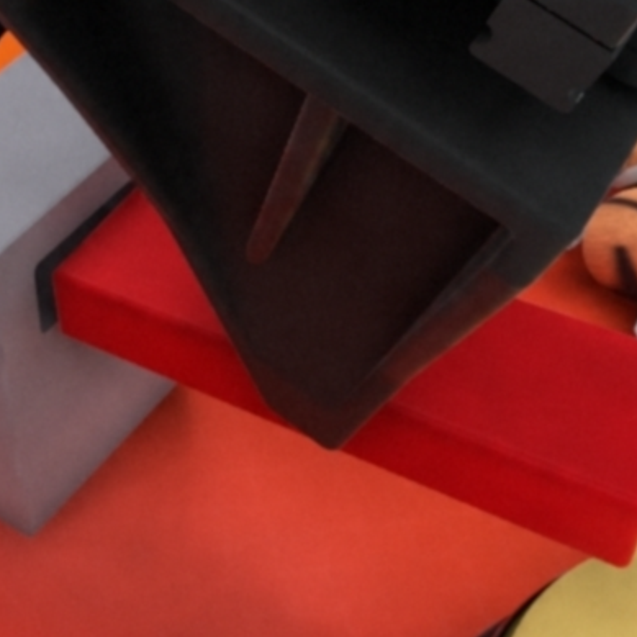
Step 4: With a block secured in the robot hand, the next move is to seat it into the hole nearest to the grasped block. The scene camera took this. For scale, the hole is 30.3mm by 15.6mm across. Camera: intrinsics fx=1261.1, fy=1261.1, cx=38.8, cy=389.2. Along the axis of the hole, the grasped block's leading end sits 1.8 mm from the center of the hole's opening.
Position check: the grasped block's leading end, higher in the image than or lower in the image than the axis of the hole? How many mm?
Higher, 0.1 mm
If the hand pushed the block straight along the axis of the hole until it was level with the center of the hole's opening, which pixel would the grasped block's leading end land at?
(94, 248)
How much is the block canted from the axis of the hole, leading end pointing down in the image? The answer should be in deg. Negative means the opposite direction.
4
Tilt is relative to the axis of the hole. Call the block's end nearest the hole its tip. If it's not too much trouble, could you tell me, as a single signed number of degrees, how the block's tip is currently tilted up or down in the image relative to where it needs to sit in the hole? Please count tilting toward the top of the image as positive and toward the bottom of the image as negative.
-4°
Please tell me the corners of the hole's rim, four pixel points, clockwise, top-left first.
(33, 267), (148, 163), (149, 233), (41, 336)
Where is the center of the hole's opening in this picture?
(95, 249)
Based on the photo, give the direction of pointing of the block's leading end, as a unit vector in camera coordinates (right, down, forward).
[-0.80, -0.36, 0.47]
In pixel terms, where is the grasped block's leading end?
(103, 252)
